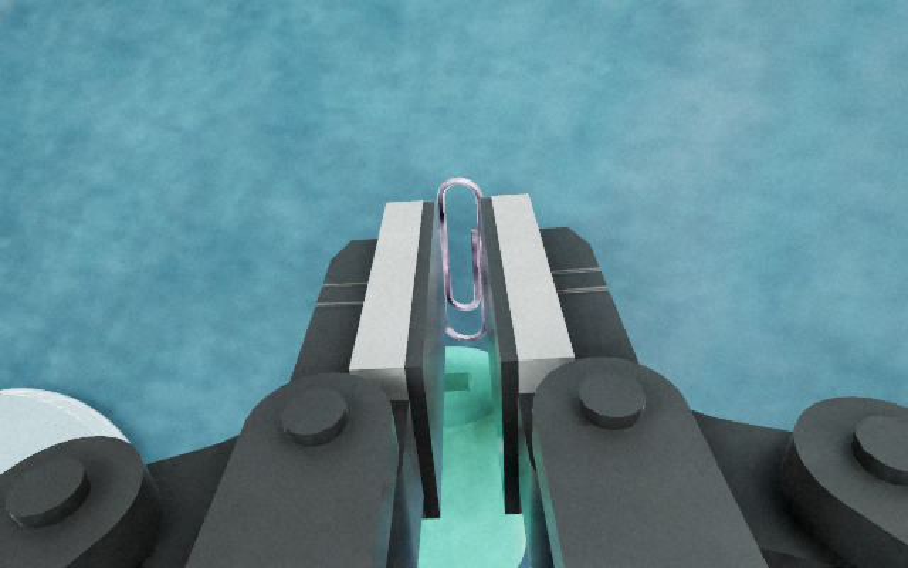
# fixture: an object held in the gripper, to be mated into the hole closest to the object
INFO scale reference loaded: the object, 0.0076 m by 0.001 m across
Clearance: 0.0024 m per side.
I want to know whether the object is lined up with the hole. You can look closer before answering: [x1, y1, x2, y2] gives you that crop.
[380, 210, 680, 510]
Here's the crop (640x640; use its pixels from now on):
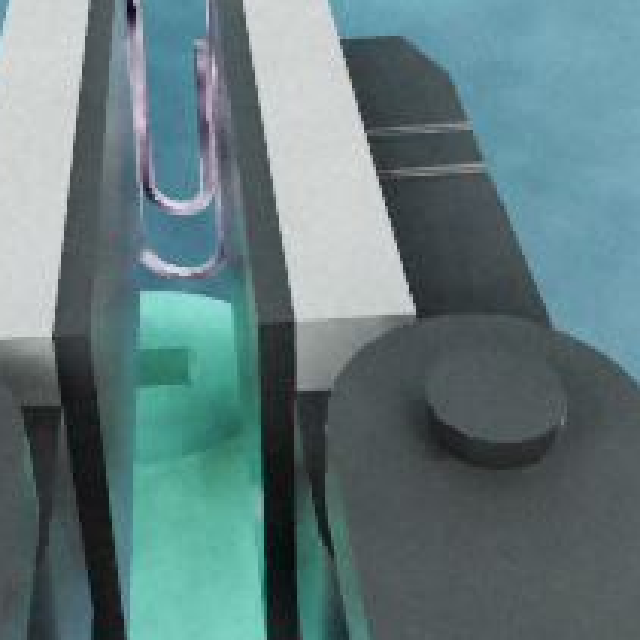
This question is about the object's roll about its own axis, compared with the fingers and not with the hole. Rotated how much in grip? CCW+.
-12°
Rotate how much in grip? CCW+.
+12°
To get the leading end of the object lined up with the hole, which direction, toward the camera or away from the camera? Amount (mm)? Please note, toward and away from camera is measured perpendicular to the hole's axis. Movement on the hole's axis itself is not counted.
1.8 mm toward
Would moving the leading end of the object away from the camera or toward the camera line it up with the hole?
toward
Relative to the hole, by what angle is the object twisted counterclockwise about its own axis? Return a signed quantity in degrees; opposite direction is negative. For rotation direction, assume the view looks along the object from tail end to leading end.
-13
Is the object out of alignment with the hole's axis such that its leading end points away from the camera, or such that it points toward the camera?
away
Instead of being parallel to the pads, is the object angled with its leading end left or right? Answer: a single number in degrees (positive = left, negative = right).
0
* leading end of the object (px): x=183, y=279
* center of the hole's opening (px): x=118, y=369
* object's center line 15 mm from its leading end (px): x=172, y=113
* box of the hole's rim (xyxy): [35, 345, 200, 394]
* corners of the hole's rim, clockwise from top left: x=41, y=356, x=197, y=345, x=200, y=383, x=35, y=394
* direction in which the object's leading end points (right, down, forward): [0.06, 0.83, 0.56]
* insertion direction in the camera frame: [0.07, 0.93, 0.35]
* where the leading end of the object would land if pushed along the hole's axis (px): x=188, y=351
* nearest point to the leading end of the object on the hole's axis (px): x=111, y=296
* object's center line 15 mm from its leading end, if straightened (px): x=170, y=92
